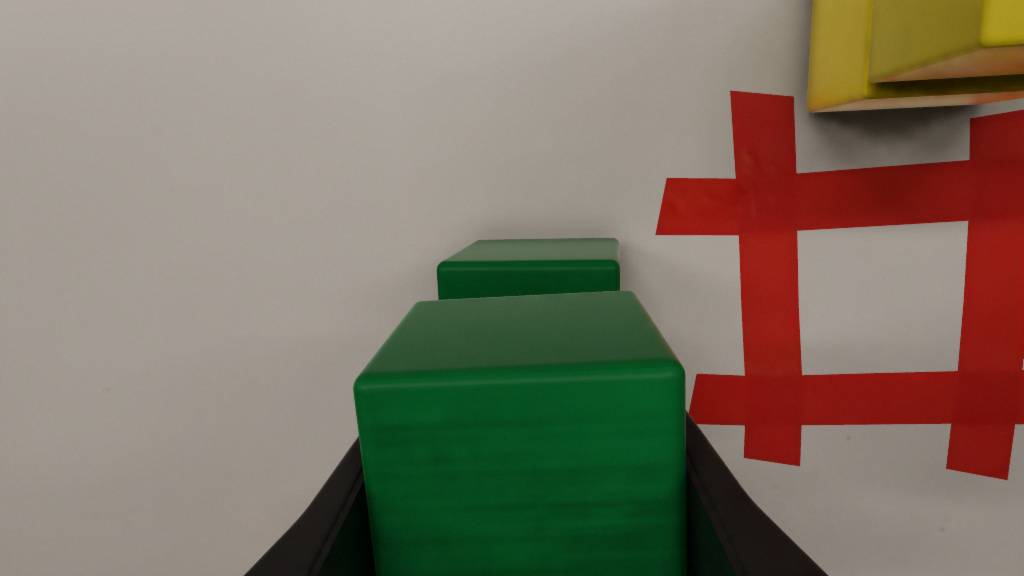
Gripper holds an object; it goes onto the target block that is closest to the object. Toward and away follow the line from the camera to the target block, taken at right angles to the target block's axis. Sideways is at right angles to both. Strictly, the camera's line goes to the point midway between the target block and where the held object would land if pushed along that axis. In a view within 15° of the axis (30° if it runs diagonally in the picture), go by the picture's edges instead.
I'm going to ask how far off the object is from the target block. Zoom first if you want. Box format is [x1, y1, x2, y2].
[390, 166, 800, 576]
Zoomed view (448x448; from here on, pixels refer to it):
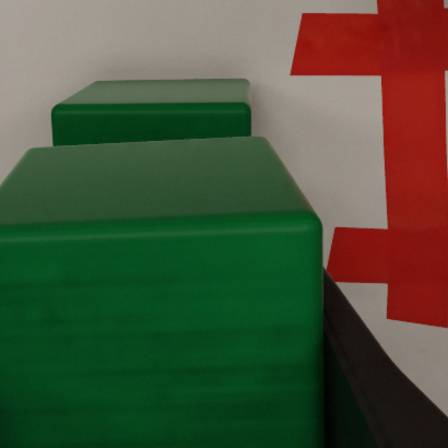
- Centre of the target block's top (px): (149, 203)
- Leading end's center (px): (152, 253)
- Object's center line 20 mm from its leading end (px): (151, 295)
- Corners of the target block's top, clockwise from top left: (48, 107), (249, 105), (249, 299), (60, 291)
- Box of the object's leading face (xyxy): [25, 133, 272, 362]
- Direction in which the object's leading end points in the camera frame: [0.04, -0.21, 0.98]
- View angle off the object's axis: 22°
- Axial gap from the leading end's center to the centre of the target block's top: 26.0 mm
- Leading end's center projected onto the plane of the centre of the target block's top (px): (168, 214)
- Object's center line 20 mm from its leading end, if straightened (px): (136, 294)
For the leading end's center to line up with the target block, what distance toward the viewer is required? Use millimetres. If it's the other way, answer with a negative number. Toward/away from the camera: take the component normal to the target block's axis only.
0.5
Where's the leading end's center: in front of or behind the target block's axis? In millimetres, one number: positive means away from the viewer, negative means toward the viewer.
0.5
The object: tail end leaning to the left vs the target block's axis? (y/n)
No
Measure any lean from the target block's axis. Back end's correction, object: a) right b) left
b
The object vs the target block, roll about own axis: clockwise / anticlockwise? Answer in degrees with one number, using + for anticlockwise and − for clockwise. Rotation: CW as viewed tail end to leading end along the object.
1
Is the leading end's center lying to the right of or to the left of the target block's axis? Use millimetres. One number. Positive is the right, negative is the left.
5.2
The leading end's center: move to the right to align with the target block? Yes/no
No
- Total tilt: 8°
